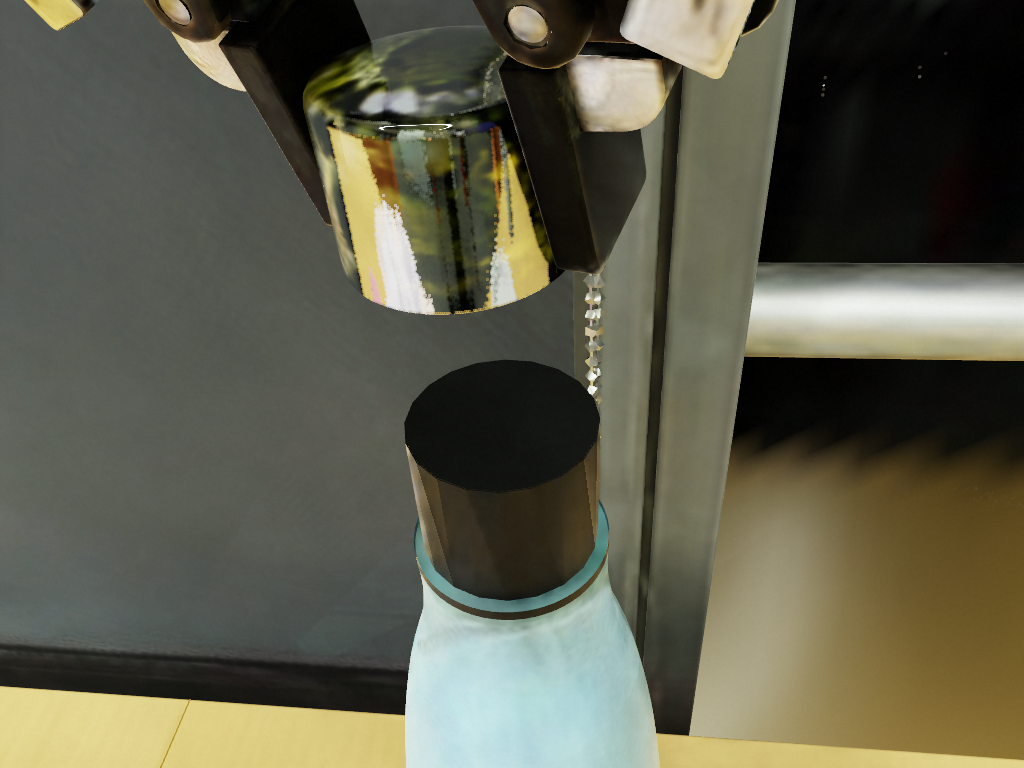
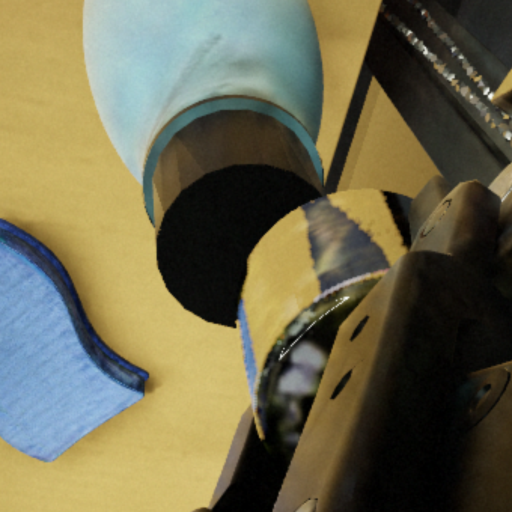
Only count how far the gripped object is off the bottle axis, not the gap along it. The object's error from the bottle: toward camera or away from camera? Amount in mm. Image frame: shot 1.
Away from camera, 14 mm.
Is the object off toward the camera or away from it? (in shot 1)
away
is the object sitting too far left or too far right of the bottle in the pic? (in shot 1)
too far left
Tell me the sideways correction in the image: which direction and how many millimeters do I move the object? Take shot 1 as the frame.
Right, 4 mm
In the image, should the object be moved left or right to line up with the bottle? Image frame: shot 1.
Right
